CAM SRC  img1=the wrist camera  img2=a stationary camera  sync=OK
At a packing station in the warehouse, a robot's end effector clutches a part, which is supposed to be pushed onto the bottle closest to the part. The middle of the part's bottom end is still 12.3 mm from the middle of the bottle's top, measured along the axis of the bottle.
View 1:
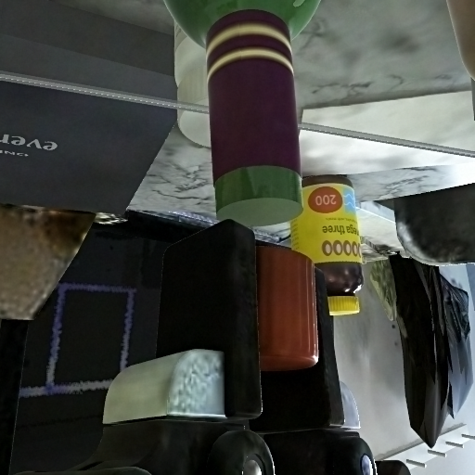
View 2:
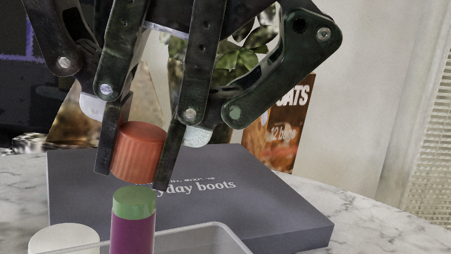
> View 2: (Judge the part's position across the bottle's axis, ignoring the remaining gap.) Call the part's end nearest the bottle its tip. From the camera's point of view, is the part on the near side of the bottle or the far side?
The far side.
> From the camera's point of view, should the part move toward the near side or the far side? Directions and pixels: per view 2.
Toward the near side.
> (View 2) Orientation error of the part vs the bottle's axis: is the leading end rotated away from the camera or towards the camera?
away
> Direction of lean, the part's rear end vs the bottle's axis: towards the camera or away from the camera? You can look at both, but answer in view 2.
towards
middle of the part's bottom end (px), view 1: x=261, y=266
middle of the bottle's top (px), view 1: x=259, y=214
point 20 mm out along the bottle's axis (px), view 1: x=265, y=299
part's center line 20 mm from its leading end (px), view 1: x=260, y=355
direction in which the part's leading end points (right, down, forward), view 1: [0.04, -0.90, 0.43]
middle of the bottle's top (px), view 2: x=135, y=195
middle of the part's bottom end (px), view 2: x=134, y=171
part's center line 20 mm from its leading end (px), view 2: x=144, y=134
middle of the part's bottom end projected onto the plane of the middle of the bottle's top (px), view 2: x=133, y=193
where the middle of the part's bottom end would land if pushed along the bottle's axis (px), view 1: x=258, y=216
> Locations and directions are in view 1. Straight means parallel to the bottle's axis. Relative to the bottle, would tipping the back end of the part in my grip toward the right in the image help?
Yes
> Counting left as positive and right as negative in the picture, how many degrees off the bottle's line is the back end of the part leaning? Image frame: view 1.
4°
